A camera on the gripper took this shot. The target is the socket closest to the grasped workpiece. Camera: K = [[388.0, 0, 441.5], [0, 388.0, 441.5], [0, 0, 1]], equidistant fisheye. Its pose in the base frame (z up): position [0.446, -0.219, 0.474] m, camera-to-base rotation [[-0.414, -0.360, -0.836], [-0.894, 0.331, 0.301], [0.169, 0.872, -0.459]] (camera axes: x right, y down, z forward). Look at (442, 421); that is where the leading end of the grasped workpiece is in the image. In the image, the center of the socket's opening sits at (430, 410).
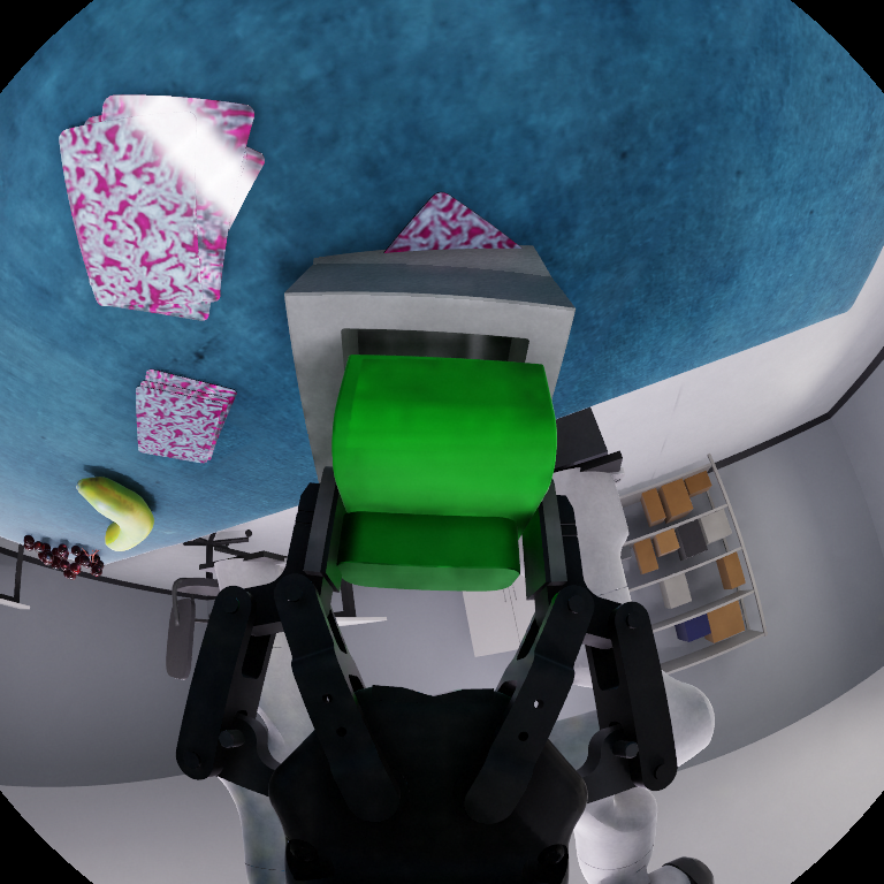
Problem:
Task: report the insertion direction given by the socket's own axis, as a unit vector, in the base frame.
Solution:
[-0.38, 0.00, -0.92]

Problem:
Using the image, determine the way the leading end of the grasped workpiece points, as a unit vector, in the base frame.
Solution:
[-0.21, -0.11, -0.97]

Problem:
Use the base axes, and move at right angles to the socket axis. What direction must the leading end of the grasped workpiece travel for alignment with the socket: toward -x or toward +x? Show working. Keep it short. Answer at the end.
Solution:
Move to the right ≈ -4.2 mm, along [-0.43, -0.88, 0.18]
Move further from the camera ≈ 0.5 mm, along [-0.82, 0.47, 0.34]
x: -4.2 × -0.43 + 0.5 × -0.82 = 1.4 mm
Final answer: +x

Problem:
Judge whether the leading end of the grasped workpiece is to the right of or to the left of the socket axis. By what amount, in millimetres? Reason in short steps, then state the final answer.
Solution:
Leading end at (442, 421), socket at (430, 410)
Gap along the axis ≈ 7.4 mm
Pushed straight in, it lands at (442, 409)
Its miss has a component of 11.2 px to the right
Scale that way ≈ 2.64 px/mm
Offset = 11.2 / 2.64 = 4.2 mm
Final answer: Right, 4.2 mm

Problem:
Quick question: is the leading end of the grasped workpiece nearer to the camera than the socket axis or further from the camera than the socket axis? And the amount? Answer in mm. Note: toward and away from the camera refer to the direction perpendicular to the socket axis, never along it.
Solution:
Nearer, 0.5 mm

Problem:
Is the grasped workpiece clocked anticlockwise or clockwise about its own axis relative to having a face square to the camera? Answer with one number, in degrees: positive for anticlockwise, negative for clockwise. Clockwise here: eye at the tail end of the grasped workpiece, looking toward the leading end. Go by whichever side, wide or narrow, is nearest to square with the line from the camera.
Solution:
-2

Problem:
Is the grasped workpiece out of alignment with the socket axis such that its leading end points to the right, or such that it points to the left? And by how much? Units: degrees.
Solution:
Right, 1°

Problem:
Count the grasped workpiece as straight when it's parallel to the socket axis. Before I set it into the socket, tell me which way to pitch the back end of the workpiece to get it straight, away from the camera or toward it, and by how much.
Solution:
Toward the camera by 12°

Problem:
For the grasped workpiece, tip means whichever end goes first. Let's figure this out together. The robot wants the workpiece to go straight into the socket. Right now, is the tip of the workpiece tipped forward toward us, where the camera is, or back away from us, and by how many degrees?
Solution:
Forward toward us, 12 degrees.
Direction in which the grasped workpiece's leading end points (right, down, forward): [0.02, -0.81, 0.59]
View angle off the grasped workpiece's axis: 51°
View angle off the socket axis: 37°
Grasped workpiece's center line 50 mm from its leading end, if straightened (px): (441, 537)
